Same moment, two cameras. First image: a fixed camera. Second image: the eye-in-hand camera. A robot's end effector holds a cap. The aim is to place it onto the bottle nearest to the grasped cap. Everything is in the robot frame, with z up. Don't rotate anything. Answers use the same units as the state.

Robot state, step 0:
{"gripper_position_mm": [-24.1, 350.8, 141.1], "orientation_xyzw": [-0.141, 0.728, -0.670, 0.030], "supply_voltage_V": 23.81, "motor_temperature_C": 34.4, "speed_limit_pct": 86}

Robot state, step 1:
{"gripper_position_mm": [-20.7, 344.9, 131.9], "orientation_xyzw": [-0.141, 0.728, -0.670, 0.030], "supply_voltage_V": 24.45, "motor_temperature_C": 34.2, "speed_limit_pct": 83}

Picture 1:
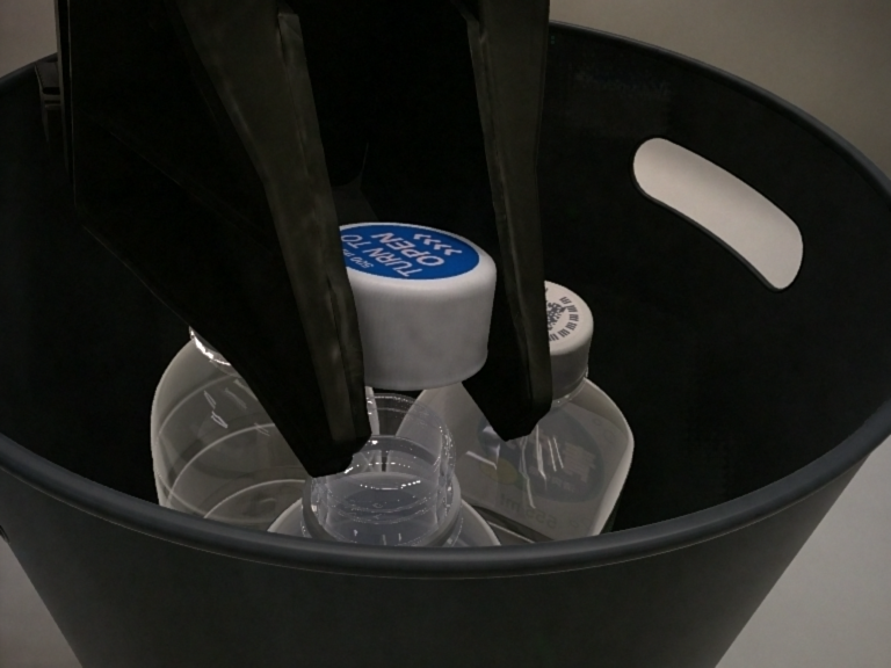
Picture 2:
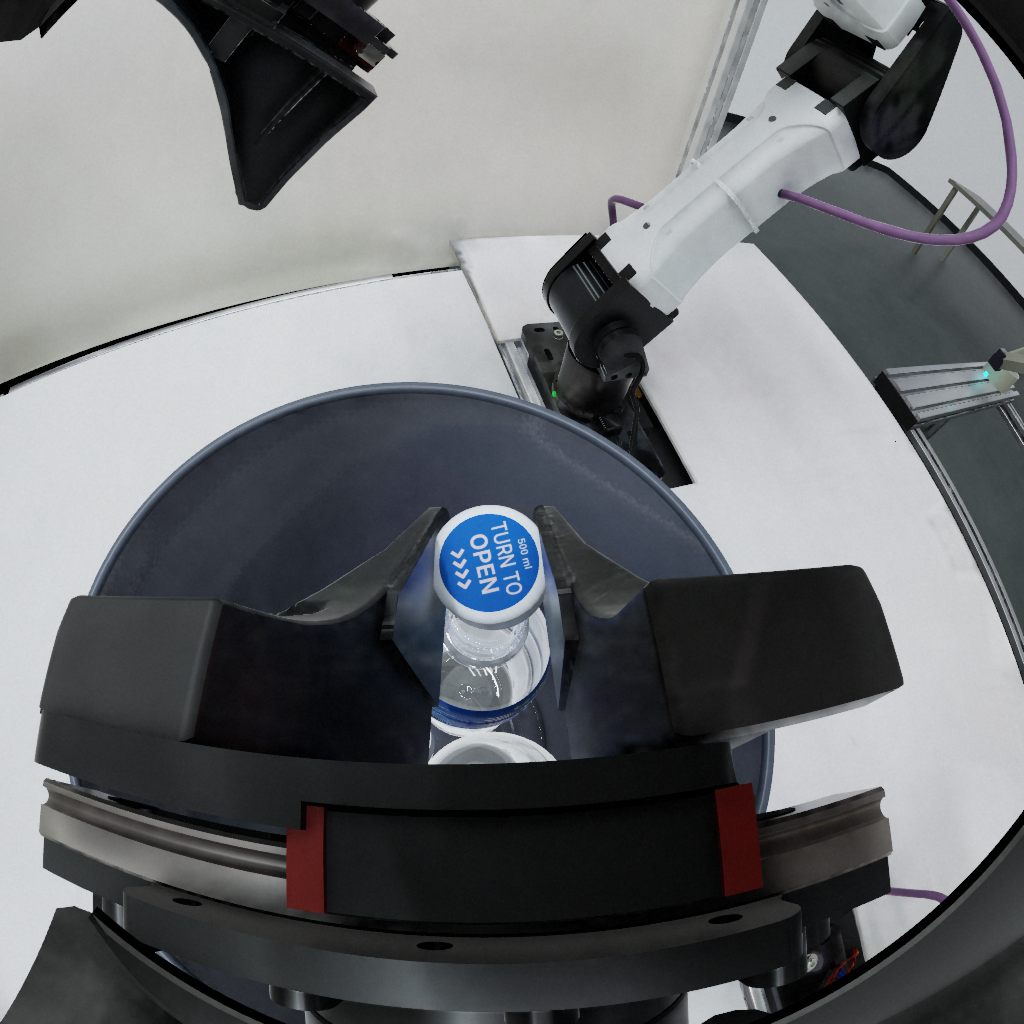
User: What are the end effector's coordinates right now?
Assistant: [-20.7, 344.9, 131.9]
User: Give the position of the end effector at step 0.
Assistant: [-24.1, 350.8, 141.1]
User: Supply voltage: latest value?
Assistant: 24.45 V
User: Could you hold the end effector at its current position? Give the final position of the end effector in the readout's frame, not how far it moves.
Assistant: [-20.7, 344.9, 131.9]
